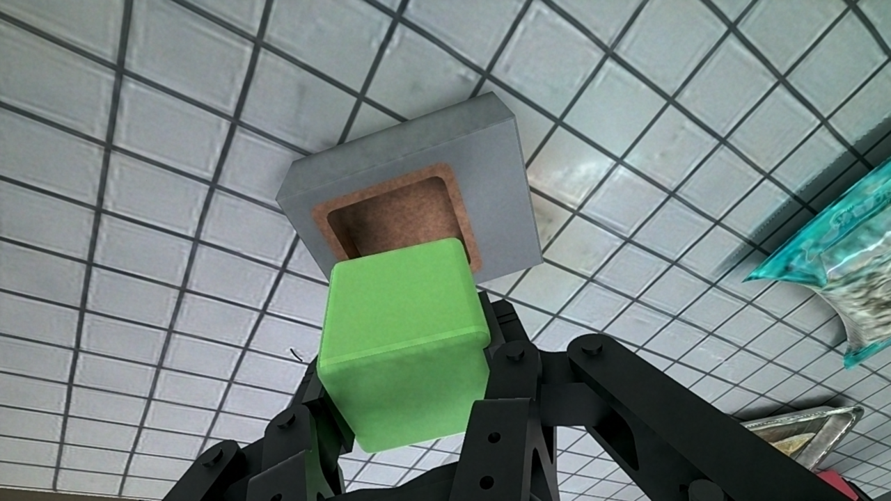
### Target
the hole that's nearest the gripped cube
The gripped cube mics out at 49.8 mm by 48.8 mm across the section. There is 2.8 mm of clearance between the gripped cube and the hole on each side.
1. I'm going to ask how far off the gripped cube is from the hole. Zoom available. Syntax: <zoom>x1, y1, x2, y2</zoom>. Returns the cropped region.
<zoom>200, 110, 530, 440</zoom>
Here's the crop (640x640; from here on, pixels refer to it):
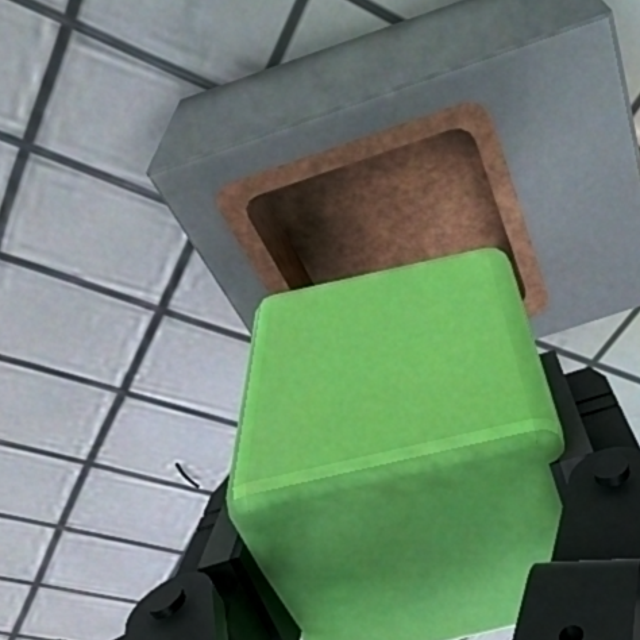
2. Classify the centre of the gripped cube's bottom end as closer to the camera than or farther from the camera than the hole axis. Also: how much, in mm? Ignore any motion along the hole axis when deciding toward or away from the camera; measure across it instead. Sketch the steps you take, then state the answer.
Leading end at [406, 356], hole at [395, 255]
Gap along the axis ≈ 34.8 mm
Pushed straight in, it lands at [398, 263]
Its miss has a component of 8.3 px farther from the camera
Scale that way ≈ 3.35 px/mm
Offset = 8.3 / 3.35 = 2.5 mm
Final answer: Farther, 2.5 mm
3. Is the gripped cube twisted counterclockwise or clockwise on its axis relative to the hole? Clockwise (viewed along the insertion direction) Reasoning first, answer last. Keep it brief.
Across its leading end, its midline runs from [294, 381] to [517, 331]
Matched to the hole, that would run from [300, 391] to [514, 321]
So it's rolled about 7° clockwise
Final answer: Clockwise
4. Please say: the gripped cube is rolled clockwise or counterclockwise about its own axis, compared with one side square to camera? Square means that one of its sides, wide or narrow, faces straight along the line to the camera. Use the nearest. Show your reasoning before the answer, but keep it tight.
Across its leading end, its midline runs from [294, 381] to [517, 331]
Square to the camera, that would run from [290, 368] to [518, 344]
So it's rolled about 9° counterclockwise
Final answer: Counterclockwise
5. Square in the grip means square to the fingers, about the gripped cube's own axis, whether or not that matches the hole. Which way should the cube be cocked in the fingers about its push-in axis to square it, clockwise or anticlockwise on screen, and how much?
anticlockwise, 6°
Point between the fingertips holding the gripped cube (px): [418, 447]
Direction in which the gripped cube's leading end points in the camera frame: [-0.14, -0.57, 0.81]
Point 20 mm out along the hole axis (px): [399, 304]
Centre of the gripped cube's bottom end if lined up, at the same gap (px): [403, 347]
